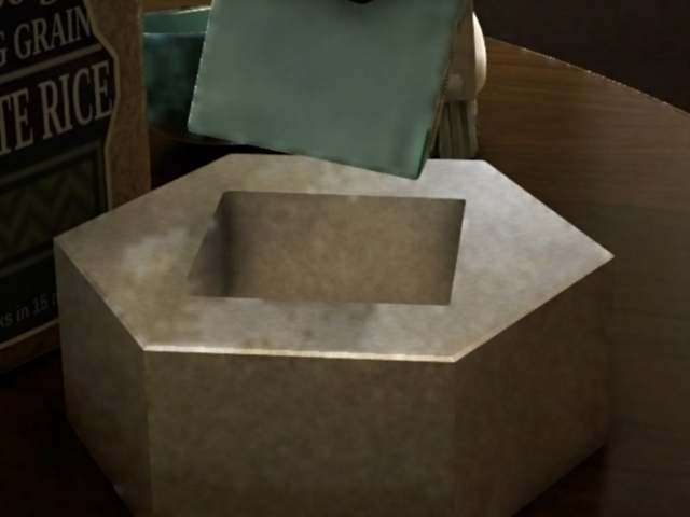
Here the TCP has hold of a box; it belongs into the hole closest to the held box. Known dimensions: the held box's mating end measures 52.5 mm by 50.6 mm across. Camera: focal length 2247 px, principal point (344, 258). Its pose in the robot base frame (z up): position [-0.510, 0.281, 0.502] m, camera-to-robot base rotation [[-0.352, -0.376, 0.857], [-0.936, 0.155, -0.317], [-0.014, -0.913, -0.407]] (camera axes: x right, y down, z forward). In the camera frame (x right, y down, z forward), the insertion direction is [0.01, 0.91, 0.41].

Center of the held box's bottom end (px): (315, 145)
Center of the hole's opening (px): (330, 244)
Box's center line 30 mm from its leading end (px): (343, 12)
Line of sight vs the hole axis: 66 deg
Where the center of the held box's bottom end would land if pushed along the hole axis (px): (316, 216)
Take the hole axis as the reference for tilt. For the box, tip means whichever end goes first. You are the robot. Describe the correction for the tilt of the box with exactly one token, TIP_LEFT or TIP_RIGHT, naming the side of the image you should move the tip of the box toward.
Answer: TIP_RIGHT
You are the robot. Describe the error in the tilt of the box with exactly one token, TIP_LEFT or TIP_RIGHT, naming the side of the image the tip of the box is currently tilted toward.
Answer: TIP_LEFT
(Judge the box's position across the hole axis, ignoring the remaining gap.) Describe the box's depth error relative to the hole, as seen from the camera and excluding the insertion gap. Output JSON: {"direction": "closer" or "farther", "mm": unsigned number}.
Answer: {"direction": "farther", "mm": 15.8}
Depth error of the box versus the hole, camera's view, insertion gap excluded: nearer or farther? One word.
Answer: farther
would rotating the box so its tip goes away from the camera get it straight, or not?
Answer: yes
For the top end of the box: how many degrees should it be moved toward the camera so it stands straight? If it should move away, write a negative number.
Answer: +14°
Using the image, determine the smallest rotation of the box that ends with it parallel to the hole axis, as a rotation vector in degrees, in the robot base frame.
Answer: [-17, -8, 0]
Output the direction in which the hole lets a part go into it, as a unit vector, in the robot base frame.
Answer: [0.00, 0.00, -1.00]
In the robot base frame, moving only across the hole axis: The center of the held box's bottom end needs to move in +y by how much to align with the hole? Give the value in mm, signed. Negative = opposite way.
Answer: 2.7
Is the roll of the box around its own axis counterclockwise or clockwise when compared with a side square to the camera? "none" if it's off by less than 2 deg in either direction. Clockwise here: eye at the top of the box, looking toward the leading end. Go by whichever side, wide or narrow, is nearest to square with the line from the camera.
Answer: Clockwise
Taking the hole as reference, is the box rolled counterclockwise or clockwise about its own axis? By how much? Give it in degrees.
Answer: Clockwise, 1 deg
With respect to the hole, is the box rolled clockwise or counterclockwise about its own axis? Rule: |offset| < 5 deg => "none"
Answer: none
